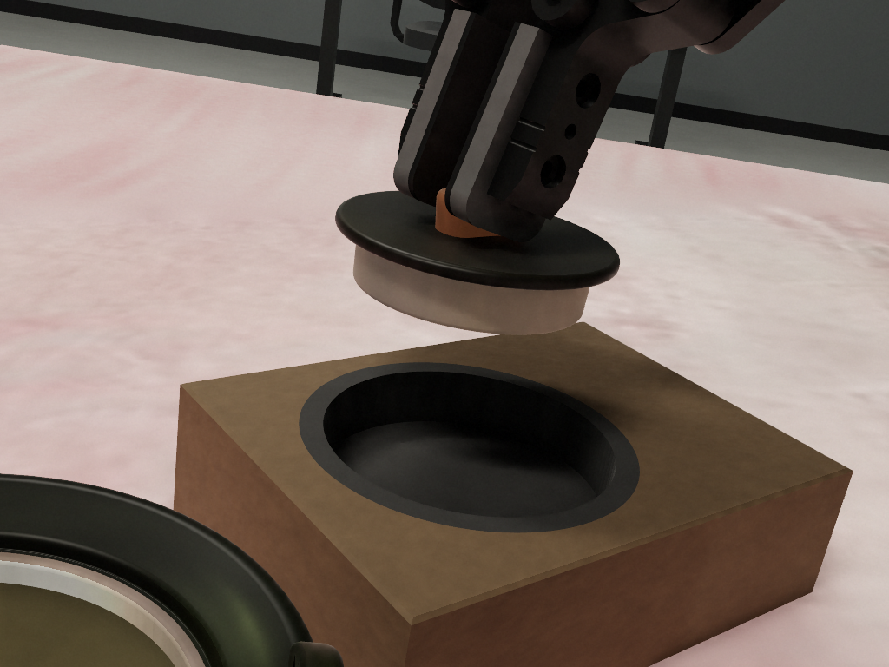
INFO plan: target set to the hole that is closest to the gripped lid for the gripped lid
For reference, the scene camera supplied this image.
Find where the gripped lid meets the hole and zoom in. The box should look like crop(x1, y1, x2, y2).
crop(250, 147, 770, 667)
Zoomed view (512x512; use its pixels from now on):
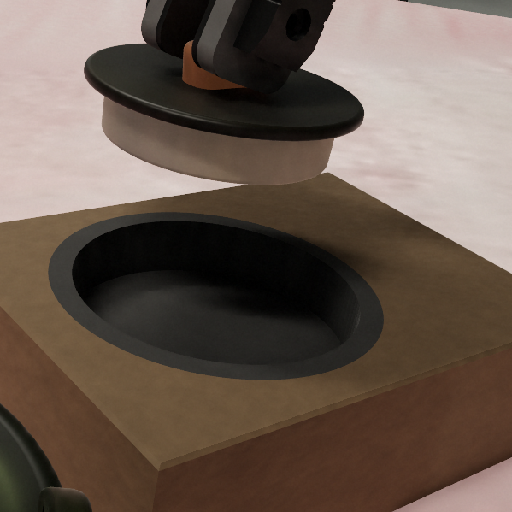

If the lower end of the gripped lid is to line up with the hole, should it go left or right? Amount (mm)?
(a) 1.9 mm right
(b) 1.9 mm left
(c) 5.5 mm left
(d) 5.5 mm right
d

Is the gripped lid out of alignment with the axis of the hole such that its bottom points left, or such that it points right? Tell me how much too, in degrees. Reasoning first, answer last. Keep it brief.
Bottom at (214, 142)
10 mm back along its center line: (222, 97)
If it were straight, that would be at (221, 98)
The difference has a component of 0.7 px right
At about 4.76 px/mm, that's 0.7 / 4.76 = 0.1 mm
Its top leans asin(0.1 / 10) = 1° that way, so its bottom points left
Final answer: left, 1 degree

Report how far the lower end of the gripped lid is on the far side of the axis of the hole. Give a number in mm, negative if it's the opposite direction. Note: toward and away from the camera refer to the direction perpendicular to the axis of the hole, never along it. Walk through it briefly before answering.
Bottom at (214, 142), hole at (216, 283)
Gap along the axis ≈ 24.3 mm
Pushed straight in, it lands at (197, 243)
Its miss has a component of 36.3 px away from the camera
Scale that way ≈ 2.07 px/mm
Offset = 36.3 / 2.07 = 17.5 mm
Final answer: 17.5

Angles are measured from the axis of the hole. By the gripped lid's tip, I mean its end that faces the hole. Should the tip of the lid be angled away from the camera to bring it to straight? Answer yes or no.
yes

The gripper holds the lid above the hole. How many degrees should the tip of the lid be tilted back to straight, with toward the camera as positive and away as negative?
-2°
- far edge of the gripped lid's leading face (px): (221, 111)
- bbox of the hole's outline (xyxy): [72, 221, 360, 364]
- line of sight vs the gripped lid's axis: 72 degrees
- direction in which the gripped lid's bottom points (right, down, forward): [-0.16, 0.92, 0.35]
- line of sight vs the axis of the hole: 63 degrees
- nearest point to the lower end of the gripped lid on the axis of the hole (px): (235, 176)
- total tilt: 2 degrees
